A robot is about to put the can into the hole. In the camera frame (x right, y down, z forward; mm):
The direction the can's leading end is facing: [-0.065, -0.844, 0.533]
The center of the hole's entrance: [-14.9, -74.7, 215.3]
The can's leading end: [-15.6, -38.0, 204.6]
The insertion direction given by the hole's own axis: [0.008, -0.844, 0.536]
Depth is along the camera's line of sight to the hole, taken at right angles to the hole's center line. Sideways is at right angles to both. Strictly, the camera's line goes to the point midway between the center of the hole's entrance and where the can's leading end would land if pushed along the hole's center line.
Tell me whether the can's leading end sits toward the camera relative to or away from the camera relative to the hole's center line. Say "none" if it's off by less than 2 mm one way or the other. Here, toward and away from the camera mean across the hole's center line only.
away

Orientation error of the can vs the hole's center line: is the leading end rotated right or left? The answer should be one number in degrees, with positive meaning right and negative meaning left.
-4

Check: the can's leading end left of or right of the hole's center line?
right
